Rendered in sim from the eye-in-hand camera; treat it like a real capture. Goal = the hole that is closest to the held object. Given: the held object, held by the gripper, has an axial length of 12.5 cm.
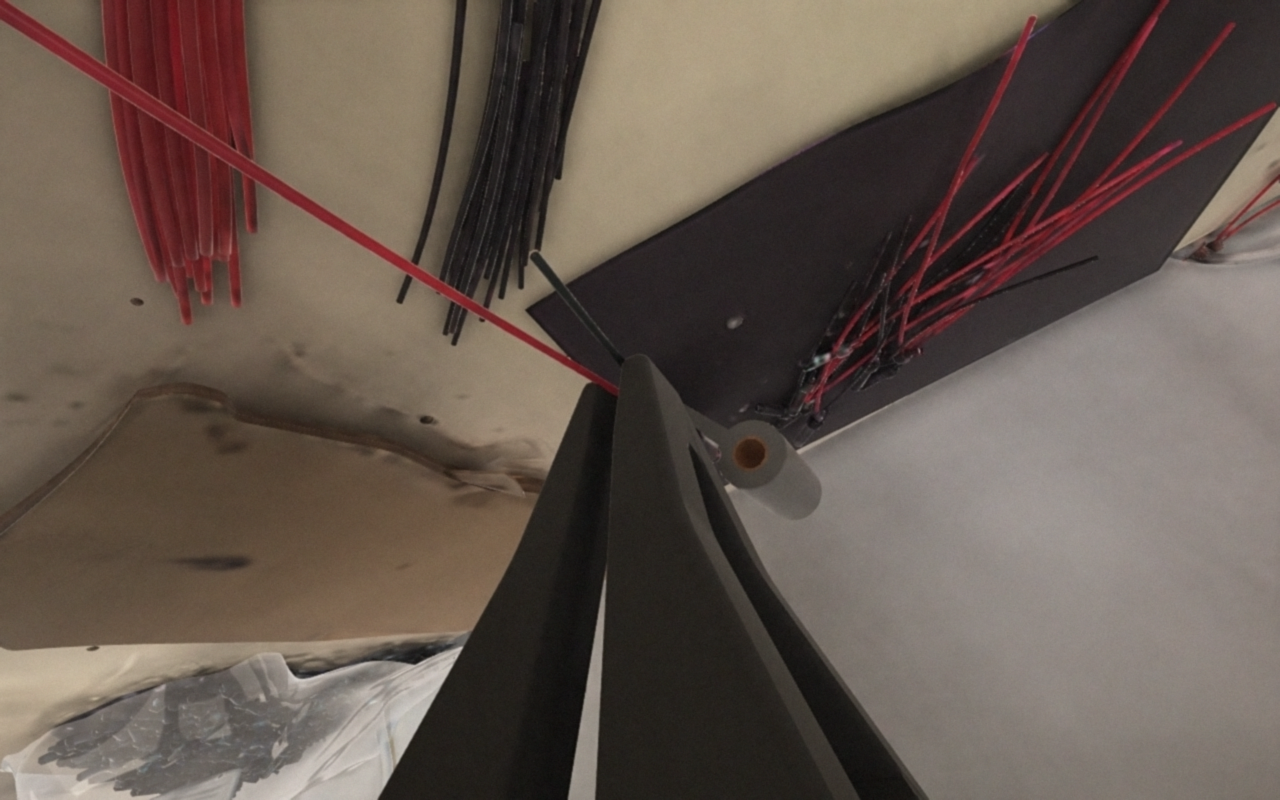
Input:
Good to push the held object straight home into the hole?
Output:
No. Shift the held object 4.7 mm to the right and 3.2 mm toward the top of the picture. Then guide it straight in.
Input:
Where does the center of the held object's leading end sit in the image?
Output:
(714,456)
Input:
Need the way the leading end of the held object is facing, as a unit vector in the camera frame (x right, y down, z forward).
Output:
[0.49, 0.34, 0.80]
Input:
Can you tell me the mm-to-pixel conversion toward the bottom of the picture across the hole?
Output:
4.1
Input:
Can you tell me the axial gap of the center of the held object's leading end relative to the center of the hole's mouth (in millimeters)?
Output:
11.2
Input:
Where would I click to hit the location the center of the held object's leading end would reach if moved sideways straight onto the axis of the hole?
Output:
(734,439)
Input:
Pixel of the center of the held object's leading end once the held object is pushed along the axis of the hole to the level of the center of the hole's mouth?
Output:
(731,469)
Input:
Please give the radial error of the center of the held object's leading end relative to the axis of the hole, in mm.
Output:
5.7
